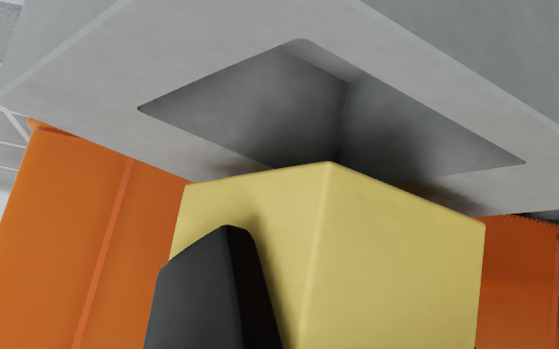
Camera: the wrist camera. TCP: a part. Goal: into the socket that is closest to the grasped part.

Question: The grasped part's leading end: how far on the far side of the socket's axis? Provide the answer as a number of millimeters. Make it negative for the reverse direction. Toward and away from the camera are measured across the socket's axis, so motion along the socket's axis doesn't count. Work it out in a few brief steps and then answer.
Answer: Leading end at (329, 201), socket at (317, 134)
Gap along the axis ≈ 4.3 mm
Pushed straight in, it lands at (334, 176)
Its miss has a component of 38.3 px further from the camera
Scale that way ≈ 2.17 px/mm
Offset = 38.3 / 2.17 = 17.6 mm
Final answer: 17.6
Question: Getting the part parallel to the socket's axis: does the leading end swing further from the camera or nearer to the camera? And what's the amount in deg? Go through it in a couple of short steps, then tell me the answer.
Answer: If it were straight, the part would be seen about 74° from end-on
It's seen about 77° from end-on
Its tail end leans 77 - 74 = 3° further from the camera, so its leading end points nearer to the camera
Final answer: 3° further
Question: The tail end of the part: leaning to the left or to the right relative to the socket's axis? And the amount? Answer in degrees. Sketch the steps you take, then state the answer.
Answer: Leading end at (329, 201)
20 mm back along its center line: (311, 327)
If it were straight, that would be at (305, 325)
The difference has a component of 6.0 px to the right
At about 6.6 px/mm, that's 6.0 / 6.6 = 0.9 mm
Its tail end leans asin(0.9 / 20) = 3° that way, so its leading end points to the left
Final answer: 3° right
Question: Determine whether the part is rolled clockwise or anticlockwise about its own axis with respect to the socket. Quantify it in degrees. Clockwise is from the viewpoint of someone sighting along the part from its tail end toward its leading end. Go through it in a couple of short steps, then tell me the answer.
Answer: Across its leading end, its midline runs from (246, 171) to (400, 227)
Matched to the socket, that would run from (243, 172) to (403, 226)
So it's rolled about 3° clockwise
Final answer: 3° clockwise
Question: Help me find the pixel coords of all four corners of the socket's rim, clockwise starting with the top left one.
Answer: (133, 108), (299, 34), (528, 163), (328, 193)
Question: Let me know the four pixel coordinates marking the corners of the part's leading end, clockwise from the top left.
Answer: (183, 182), (328, 157), (487, 222), (329, 230)
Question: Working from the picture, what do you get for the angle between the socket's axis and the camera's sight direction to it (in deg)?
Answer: 69
